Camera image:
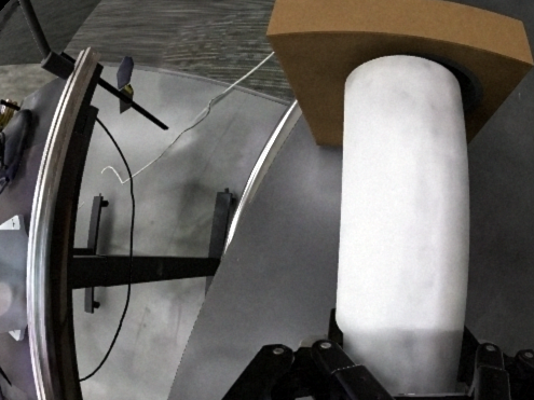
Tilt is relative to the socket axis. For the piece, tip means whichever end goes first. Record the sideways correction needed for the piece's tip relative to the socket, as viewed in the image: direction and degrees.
Right, 3.3°
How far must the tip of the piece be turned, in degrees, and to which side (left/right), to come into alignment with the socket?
3.3 degrees, right
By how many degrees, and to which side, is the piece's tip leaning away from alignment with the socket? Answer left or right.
3.3 degrees, left
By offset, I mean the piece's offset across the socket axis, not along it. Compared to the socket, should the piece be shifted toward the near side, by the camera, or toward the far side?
Toward the far side, 12.9 mm.
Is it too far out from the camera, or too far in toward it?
Too far in toward the camera, 12.9 mm.
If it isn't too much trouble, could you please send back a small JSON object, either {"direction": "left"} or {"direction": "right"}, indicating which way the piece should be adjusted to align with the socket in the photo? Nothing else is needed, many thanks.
{"direction": "right"}
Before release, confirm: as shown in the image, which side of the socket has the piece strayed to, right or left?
Left
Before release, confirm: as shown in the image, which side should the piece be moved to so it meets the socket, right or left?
Right
